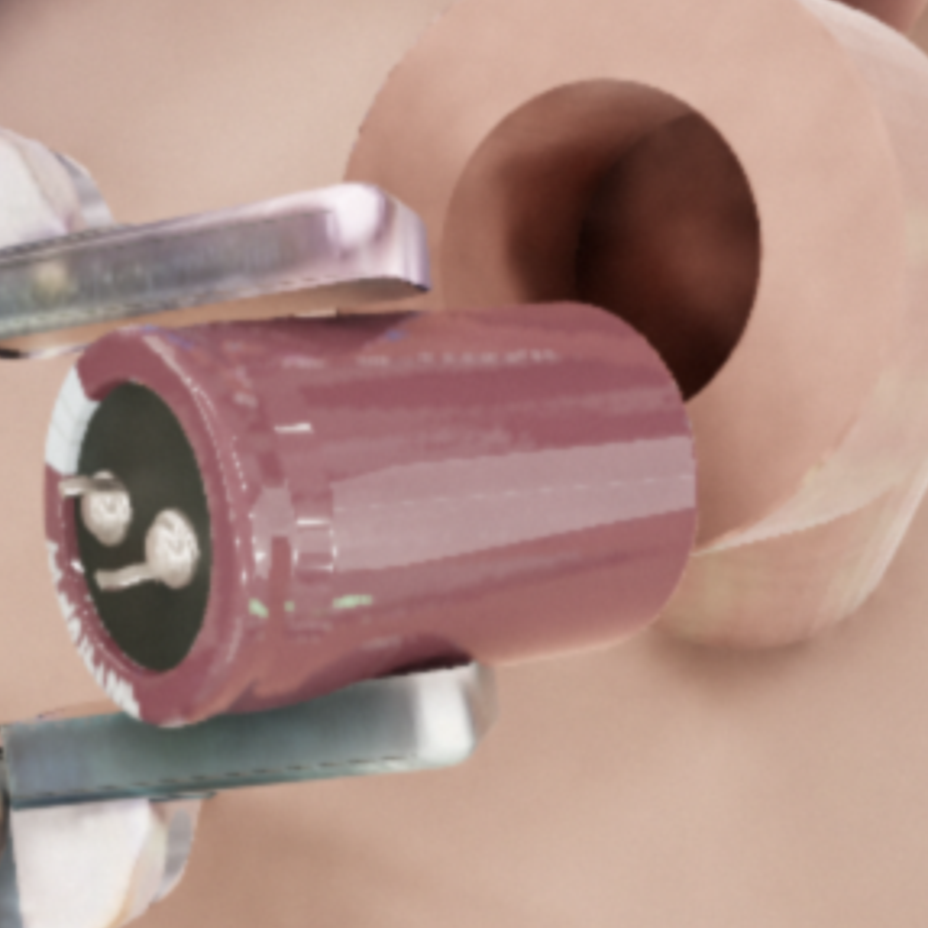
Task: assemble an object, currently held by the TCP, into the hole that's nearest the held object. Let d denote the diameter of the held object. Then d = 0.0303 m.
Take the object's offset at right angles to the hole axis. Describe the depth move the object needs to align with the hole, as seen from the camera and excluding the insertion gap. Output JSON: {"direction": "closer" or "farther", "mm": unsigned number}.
{"direction": "farther", "mm": 2.4}
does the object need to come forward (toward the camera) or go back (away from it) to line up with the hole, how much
back, 2.4 mm
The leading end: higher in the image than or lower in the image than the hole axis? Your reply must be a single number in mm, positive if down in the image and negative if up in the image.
+19.4
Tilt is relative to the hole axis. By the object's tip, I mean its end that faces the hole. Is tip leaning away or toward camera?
toward
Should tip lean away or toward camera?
away
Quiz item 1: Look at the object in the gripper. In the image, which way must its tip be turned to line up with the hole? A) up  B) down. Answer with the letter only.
B
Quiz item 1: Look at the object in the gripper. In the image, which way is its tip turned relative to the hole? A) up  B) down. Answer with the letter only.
A
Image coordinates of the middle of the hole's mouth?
[593, 257]
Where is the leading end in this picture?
[582, 475]
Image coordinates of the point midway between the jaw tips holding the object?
[451, 490]
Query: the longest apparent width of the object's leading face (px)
346 px
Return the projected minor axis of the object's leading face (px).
232 px
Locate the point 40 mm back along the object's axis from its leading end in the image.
[191, 521]
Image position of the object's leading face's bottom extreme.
[590, 646]
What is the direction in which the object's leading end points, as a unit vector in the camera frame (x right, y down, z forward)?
[0.82, -0.10, 0.57]
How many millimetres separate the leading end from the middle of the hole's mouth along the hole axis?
8.5 mm
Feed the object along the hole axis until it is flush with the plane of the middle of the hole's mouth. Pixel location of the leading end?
[622, 469]
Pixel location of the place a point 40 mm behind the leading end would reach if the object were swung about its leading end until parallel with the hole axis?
[340, 508]
